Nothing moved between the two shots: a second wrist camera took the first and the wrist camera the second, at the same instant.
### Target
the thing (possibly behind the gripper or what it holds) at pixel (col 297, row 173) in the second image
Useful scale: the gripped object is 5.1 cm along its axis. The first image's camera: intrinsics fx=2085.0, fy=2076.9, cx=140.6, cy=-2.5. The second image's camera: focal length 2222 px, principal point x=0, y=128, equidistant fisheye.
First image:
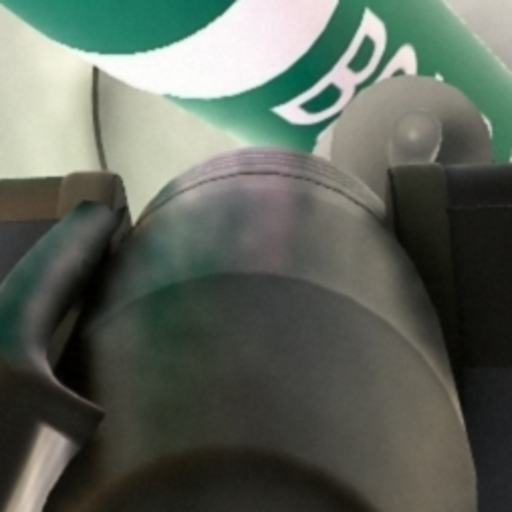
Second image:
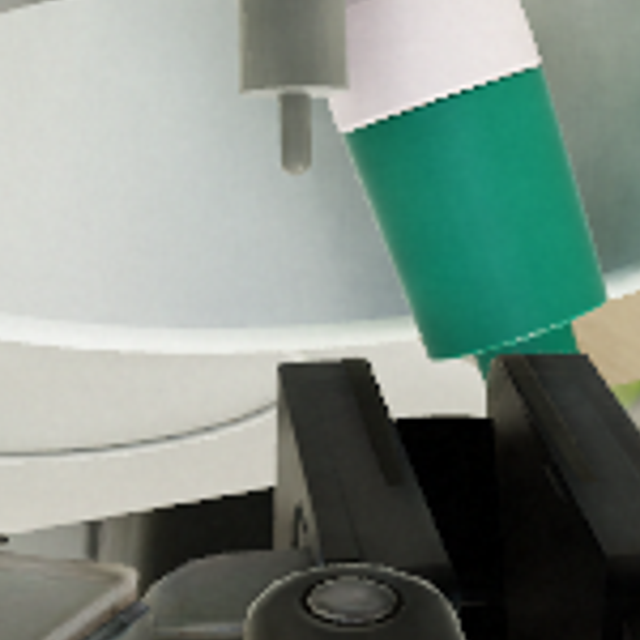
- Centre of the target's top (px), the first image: x=417, y=135
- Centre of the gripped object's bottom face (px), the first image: x=266, y=293
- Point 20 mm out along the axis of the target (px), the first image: x=437, y=174
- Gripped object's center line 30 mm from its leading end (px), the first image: x=249, y=434
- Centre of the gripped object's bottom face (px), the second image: x=422, y=432
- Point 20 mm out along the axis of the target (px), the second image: x=316, y=413
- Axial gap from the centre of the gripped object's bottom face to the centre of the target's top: 23.0 mm
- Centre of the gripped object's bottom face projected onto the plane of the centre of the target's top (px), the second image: x=395, y=150
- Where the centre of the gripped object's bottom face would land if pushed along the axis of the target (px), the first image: x=278, y=223
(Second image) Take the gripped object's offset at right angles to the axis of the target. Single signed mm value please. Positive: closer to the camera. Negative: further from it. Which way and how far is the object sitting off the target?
3.2
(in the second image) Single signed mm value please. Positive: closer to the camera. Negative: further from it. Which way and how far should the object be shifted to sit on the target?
-3.2
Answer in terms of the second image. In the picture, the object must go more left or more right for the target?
More left
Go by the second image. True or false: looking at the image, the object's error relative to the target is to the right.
True
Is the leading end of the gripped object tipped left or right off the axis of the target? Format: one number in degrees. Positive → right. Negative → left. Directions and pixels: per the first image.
-1
